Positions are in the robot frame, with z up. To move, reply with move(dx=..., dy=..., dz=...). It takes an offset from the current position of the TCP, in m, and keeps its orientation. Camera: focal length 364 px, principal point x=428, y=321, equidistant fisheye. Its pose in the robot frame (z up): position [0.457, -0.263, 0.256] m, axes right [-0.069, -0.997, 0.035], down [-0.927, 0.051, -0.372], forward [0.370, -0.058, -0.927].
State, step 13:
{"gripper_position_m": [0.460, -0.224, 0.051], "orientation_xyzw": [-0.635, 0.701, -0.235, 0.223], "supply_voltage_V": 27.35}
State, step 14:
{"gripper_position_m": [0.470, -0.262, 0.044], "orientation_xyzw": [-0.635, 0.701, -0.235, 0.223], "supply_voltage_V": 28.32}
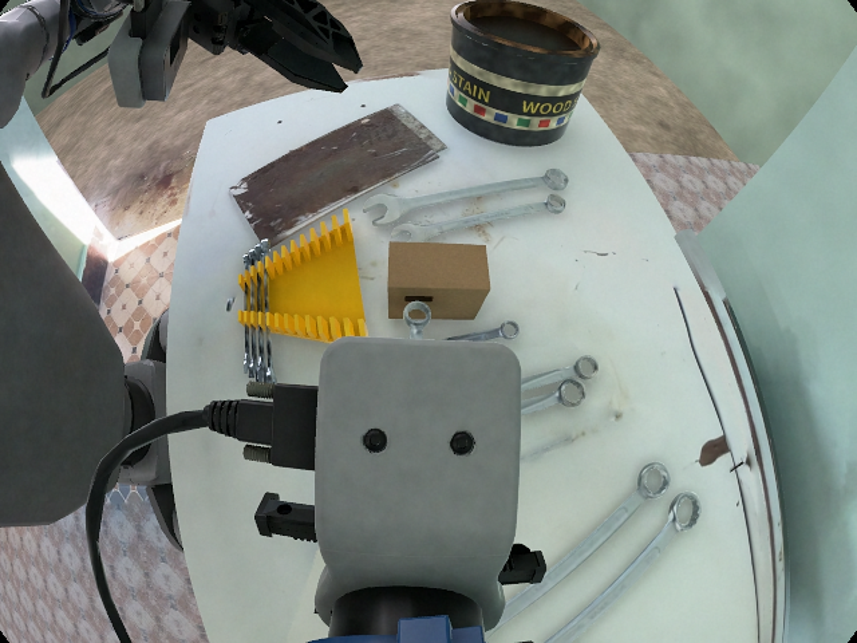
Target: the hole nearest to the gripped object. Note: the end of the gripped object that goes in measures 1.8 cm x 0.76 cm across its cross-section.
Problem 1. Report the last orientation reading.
[-0.635, 0.701, -0.235, 0.223]
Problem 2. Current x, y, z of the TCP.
[0.470, -0.262, 0.044]
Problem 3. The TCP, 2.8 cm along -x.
move(dx=-0.028, dy=0.000, dz=0.000)
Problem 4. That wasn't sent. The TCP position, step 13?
[0.460, -0.224, 0.051]
